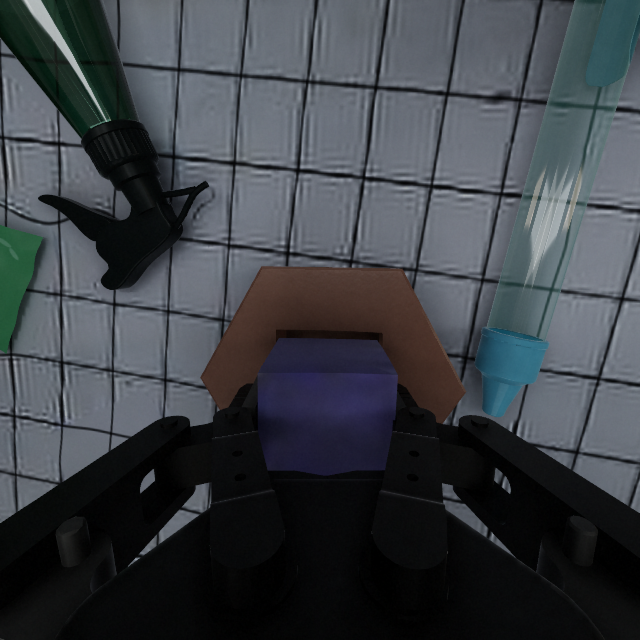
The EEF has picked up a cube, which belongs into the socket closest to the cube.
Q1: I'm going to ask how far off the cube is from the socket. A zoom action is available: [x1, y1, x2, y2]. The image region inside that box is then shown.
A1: [260, 290, 470, 500]
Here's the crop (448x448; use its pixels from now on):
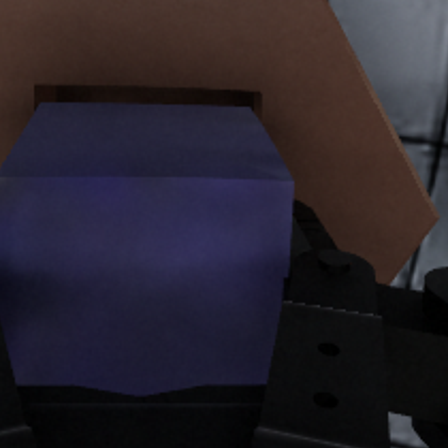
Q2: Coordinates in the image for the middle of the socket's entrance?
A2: [144, 202]
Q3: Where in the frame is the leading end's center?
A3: [142, 207]
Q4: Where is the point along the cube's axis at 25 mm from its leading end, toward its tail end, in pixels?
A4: [145, 255]
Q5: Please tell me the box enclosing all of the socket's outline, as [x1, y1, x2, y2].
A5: [34, 82, 263, 319]
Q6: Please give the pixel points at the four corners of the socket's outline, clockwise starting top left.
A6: [34, 82], [263, 90], [252, 319], [35, 303]
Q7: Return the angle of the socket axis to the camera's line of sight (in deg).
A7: 21
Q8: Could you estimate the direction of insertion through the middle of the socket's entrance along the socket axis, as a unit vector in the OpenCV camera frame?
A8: [0.11, -0.16, 0.98]
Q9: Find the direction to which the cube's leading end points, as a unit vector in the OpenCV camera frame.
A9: [0.00, -0.19, 0.98]
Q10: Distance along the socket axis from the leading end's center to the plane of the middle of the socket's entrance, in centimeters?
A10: 0.4 cm
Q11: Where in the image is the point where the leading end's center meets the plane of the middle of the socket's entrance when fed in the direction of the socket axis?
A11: [144, 201]
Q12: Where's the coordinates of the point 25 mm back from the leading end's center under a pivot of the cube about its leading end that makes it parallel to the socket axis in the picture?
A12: [132, 251]
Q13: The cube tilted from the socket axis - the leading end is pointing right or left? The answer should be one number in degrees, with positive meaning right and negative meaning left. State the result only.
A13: -7
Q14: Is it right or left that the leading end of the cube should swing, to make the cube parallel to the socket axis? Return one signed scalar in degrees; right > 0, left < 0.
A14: 7
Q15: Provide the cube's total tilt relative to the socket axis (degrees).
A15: 7
